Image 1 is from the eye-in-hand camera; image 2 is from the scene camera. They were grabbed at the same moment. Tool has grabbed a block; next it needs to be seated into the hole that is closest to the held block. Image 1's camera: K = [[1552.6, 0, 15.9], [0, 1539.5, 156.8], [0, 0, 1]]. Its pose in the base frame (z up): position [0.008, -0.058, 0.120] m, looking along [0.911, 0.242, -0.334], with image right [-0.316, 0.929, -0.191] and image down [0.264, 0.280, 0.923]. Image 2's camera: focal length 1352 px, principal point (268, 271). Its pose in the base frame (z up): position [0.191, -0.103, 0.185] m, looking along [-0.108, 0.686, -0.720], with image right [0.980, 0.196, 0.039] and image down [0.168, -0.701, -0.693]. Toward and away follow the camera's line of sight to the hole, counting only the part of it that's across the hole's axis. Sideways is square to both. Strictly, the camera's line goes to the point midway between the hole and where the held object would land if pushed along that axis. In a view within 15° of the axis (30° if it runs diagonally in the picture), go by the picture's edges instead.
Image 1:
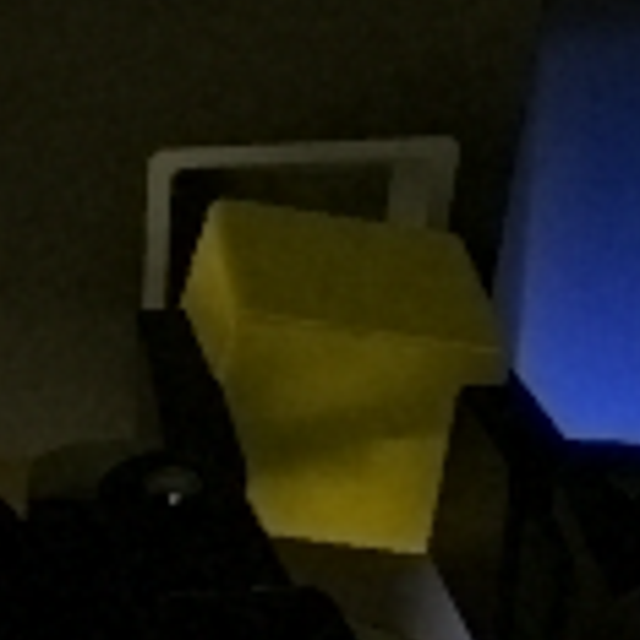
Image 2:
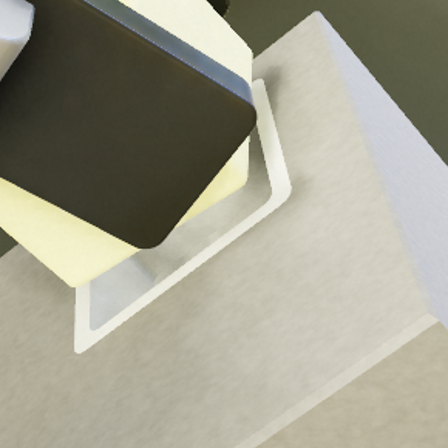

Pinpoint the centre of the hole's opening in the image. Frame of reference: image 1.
(294, 267)

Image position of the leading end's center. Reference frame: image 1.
(302, 312)

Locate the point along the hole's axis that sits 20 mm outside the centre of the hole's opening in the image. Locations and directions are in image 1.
(336, 382)

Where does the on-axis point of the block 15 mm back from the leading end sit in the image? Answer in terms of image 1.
(327, 399)

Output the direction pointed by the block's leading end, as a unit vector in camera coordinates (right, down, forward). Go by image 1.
[-0.01, -0.51, 0.86]

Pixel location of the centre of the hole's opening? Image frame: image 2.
(173, 208)

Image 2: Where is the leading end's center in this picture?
(168, 169)

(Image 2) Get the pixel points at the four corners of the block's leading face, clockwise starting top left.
(98, 156), (257, 50), (252, 186), (73, 296)

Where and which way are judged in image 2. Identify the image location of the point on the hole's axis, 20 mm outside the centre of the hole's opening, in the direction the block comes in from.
(64, 97)

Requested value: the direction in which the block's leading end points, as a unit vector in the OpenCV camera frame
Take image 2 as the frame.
[0.62, 0.59, 0.52]

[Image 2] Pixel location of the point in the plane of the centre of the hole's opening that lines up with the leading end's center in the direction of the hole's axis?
(191, 193)

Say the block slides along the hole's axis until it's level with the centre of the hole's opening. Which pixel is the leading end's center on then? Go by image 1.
(294, 288)

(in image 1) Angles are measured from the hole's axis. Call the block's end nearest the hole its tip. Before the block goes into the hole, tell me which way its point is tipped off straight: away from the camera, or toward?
Away

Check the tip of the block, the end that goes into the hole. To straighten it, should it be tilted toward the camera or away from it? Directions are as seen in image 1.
Toward the camera

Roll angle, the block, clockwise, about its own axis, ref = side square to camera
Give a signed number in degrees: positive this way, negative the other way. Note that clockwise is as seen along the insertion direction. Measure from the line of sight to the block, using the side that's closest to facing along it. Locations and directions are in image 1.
28

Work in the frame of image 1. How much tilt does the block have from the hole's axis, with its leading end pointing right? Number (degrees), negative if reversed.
3

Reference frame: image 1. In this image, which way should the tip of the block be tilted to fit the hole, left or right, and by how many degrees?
Left, 3 degrees

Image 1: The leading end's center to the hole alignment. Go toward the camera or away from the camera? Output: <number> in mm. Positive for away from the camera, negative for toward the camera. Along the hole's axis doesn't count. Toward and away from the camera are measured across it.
-3

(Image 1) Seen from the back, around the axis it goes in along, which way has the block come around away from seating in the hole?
Clockwise
